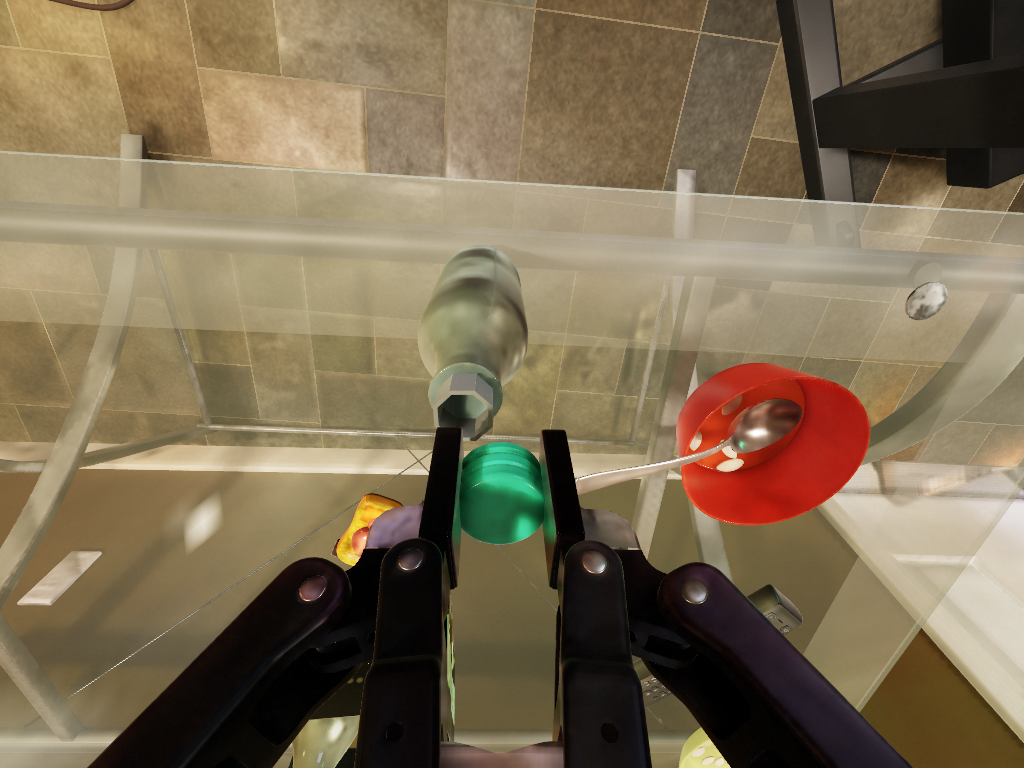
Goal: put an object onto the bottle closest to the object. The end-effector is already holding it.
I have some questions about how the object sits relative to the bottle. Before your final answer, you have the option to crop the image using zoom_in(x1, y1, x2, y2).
zoom_in(360, 330, 610, 580)
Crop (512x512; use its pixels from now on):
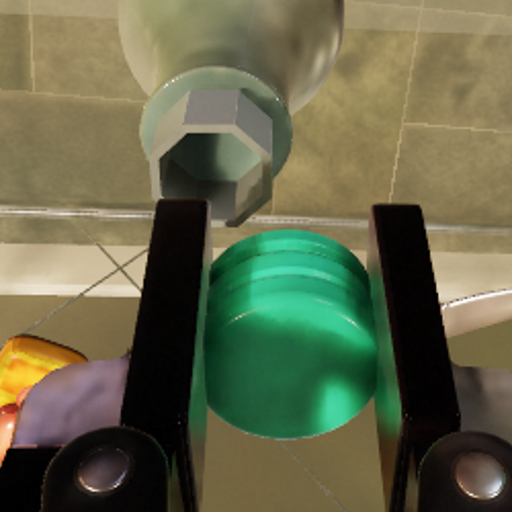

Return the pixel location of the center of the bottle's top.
x=211, y=178

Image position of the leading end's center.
x=286, y=299

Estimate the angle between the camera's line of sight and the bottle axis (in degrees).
32 degrees

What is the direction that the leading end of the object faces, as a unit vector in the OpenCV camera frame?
[-0.05, -0.47, 0.88]

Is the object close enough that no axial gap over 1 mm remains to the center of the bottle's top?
no

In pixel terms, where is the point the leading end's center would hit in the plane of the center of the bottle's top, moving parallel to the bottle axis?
x=285, y=233

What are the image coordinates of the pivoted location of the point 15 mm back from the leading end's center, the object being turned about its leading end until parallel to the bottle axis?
x=286, y=372

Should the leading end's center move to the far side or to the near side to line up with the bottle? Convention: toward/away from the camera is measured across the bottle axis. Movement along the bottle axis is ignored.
near side

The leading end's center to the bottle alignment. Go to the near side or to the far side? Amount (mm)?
near side, 10 mm

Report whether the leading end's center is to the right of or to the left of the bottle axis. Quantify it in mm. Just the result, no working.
right, 12 mm

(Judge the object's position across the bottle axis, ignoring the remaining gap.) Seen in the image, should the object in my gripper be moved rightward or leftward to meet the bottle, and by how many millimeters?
Leftward, 12 mm
